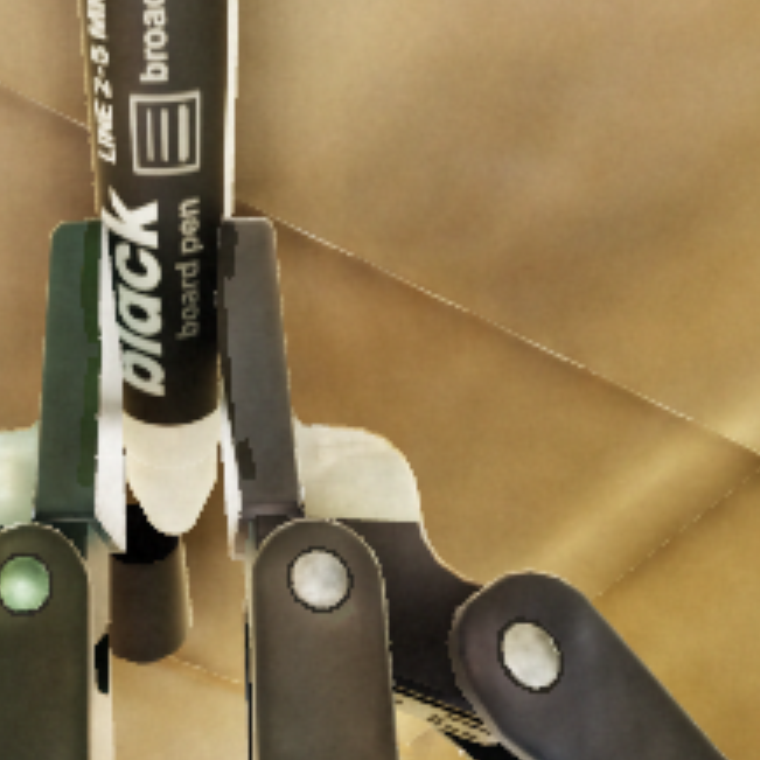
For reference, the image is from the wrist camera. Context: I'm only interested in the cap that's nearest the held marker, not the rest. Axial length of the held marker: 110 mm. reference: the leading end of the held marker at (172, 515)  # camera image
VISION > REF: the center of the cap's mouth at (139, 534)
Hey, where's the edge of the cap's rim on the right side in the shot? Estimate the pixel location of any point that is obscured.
(180, 533)

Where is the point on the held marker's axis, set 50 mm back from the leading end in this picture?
(165, 268)

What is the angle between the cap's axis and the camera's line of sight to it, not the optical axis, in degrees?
44°

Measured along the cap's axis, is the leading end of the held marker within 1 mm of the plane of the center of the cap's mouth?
No

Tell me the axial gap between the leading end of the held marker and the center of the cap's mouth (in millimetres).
8.2 mm

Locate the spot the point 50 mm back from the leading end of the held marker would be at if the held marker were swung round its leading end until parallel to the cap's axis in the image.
(171, 256)

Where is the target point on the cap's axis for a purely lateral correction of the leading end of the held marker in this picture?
(138, 500)

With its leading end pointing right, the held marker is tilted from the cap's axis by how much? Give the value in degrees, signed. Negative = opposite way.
+1

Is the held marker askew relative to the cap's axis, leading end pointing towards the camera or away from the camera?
Away

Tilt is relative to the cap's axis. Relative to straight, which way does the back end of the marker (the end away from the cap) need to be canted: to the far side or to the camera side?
Far side

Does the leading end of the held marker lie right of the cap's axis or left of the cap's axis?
Right

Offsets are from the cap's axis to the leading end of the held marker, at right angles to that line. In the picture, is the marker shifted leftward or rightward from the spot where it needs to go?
It's shifted rightward.

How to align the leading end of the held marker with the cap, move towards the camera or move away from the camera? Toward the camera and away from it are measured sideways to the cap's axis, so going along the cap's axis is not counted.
Away

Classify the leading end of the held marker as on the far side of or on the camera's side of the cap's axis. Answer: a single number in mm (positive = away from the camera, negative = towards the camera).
-3.6
